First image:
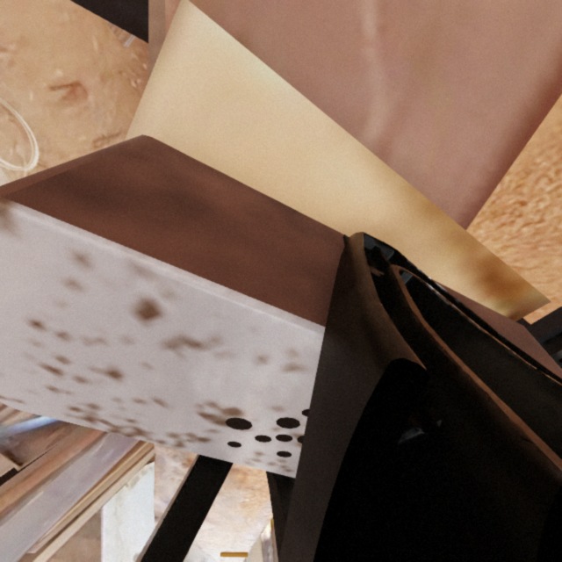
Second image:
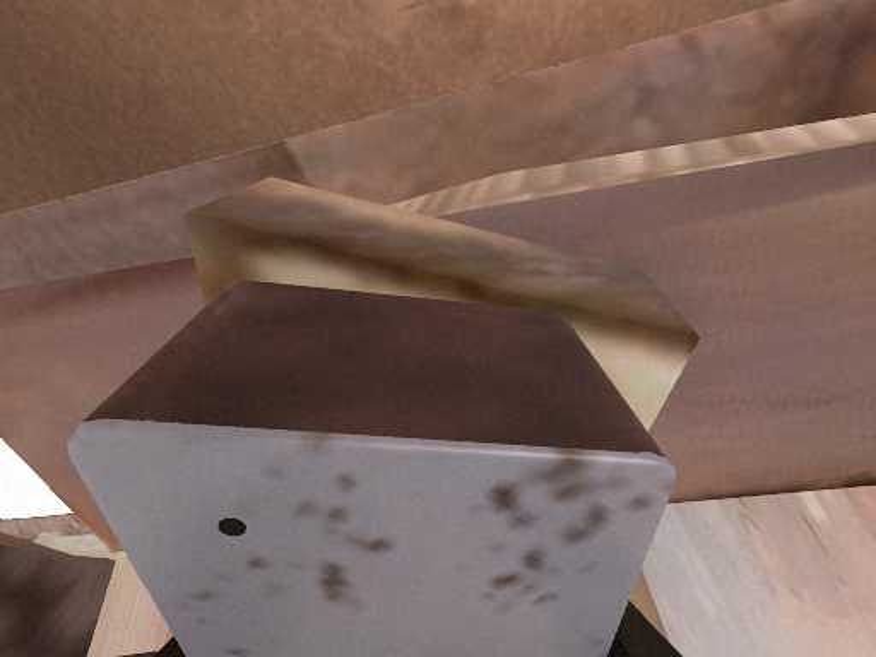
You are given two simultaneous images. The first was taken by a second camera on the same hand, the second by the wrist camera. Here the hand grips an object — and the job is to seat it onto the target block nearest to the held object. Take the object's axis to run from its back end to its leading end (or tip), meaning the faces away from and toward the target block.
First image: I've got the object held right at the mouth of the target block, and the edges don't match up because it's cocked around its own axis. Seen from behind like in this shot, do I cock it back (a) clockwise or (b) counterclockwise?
a
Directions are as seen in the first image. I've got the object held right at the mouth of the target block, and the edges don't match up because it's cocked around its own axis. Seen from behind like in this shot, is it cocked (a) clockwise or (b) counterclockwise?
b
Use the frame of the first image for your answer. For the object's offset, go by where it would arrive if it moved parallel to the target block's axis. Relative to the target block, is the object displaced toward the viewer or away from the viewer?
Away from the viewer
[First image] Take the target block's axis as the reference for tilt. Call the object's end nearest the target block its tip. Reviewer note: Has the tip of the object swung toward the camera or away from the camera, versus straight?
The tip has swung 7.8° toward the camera.
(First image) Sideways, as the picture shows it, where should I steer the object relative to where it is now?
Further left
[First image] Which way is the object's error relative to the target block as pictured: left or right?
Right
